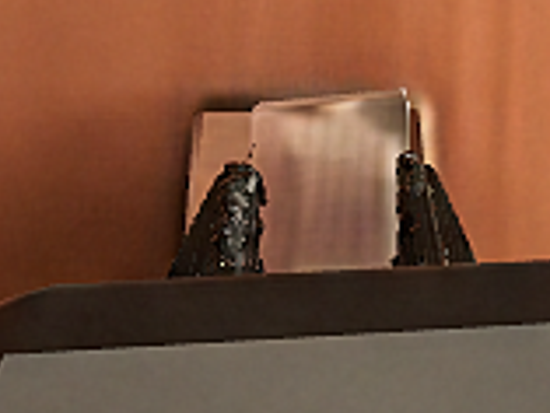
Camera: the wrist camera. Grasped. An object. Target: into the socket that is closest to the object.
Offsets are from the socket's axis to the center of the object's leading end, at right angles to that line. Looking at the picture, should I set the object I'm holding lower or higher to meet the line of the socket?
lower

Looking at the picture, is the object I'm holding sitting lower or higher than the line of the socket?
higher

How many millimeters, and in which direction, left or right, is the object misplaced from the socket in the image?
3.3 mm, right

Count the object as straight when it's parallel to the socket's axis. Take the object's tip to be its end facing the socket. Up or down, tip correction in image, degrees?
Down 10°

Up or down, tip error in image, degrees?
Up 10°

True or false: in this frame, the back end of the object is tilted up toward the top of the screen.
False
